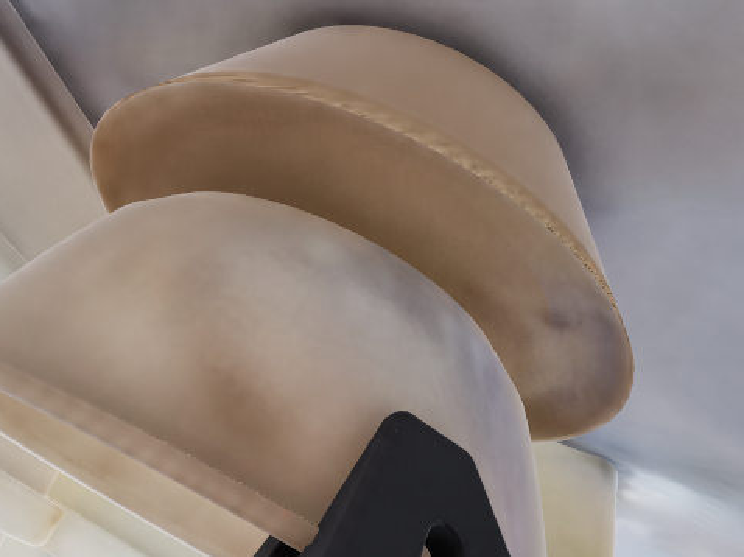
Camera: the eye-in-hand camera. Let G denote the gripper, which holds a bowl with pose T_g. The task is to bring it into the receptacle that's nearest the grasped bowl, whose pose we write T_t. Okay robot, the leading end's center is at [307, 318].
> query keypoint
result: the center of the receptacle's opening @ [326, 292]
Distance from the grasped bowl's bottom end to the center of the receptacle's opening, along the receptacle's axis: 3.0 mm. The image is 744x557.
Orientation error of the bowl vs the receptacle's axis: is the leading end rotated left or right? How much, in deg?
1° left
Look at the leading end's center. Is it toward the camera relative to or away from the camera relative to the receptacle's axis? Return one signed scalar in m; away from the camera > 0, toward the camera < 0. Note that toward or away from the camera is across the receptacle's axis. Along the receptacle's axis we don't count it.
0.0128
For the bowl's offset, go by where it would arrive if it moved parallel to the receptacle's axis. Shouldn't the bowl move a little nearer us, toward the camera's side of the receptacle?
Yes
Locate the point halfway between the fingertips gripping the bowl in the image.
[408, 441]
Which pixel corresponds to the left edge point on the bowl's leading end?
[141, 233]
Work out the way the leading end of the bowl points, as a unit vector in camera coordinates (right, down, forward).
[0.43, -0.74, 0.52]
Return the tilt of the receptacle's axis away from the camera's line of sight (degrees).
65
